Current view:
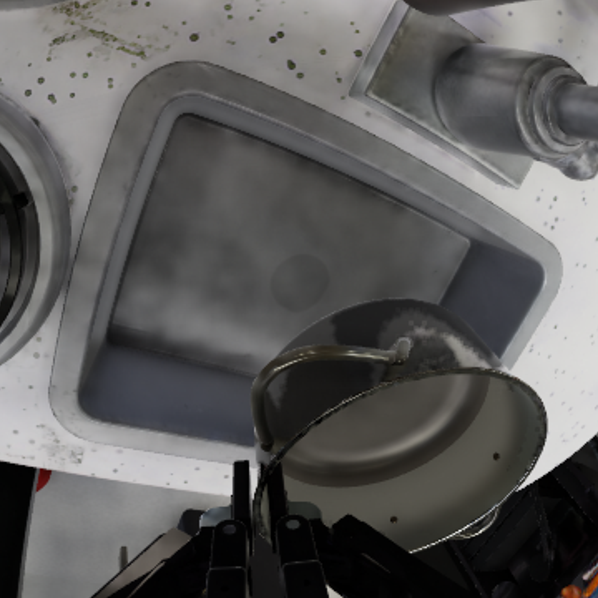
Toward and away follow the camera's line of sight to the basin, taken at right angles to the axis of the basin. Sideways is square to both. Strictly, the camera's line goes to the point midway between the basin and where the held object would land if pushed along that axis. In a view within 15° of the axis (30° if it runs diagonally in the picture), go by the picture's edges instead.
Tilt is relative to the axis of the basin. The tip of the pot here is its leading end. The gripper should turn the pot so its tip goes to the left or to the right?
So the tip goes to the left.
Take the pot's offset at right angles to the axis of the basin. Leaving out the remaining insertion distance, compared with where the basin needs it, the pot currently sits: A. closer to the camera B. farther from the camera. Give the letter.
B
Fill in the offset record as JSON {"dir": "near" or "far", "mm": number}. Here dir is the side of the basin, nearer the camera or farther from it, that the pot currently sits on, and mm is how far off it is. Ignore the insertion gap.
{"dir": "far", "mm": 26}
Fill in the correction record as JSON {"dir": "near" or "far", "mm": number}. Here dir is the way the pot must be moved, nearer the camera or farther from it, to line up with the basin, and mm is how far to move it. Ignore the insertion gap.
{"dir": "near", "mm": 26}
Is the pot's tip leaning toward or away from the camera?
It's leaning toward the camera.
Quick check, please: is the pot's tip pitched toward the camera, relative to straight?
Yes
